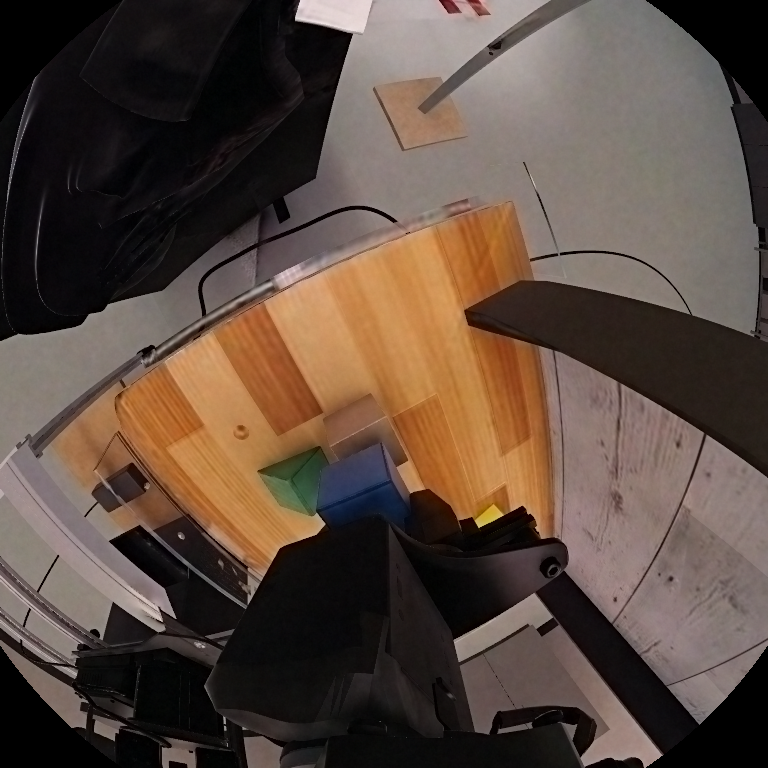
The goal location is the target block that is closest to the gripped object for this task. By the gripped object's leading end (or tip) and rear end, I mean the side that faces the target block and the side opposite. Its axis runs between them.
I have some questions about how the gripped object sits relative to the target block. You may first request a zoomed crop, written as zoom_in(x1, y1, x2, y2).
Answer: zoom_in(290, 380, 480, 570)
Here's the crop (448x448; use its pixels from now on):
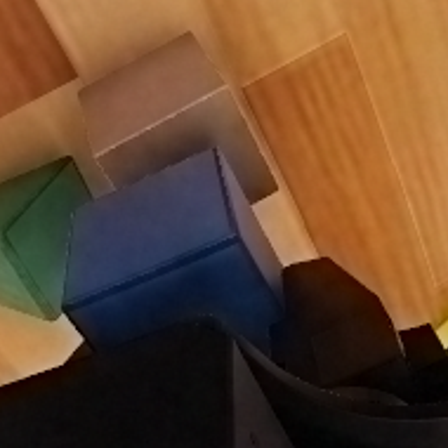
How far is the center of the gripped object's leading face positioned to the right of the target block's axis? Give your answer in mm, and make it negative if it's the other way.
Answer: -5.6
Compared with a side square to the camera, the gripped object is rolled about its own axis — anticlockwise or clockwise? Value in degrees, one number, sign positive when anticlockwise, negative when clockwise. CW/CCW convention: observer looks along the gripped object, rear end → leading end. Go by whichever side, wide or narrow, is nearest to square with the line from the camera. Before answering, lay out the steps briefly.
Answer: Across its leading end, its midline runs from (148, 322) to (283, 265)
Square to the camera, that would run from (141, 306) to (289, 282)
So it's rolled about 18° anticlockwise
Answer: +18
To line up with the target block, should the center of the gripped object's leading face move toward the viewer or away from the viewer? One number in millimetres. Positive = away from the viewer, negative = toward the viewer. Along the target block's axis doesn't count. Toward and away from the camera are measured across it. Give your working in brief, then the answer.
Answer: Leading end at (215, 295), target block at (192, 176)
Gap along the axis ≈ 18.3 mm
Pushed straight on, it lands at (191, 239)
Its miss has a component of 57.4 px away from the viewer
Scale that way ≈ 3.8 px/mm
Offset = 57.4 / 3.8 = 15.1 mm
Answer: -15.1
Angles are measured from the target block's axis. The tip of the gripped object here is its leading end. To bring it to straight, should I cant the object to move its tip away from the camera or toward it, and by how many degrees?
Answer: Tip toward the camera, 7°
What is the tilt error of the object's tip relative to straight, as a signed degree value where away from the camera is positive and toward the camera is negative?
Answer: +7°
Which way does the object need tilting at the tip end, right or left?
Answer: Left
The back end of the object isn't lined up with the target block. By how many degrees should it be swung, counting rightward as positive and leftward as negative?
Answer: +9°
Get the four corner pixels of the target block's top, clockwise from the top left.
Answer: (90, 157), (229, 82), (283, 191), (159, 258)
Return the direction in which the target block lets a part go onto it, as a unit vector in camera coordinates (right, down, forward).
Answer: [-0.29, -0.34, 0.89]
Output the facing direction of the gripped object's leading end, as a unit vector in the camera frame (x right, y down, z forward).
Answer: [-0.11, -0.29, 0.95]
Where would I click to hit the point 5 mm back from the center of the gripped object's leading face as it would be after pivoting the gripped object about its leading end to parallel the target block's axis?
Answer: (222, 312)
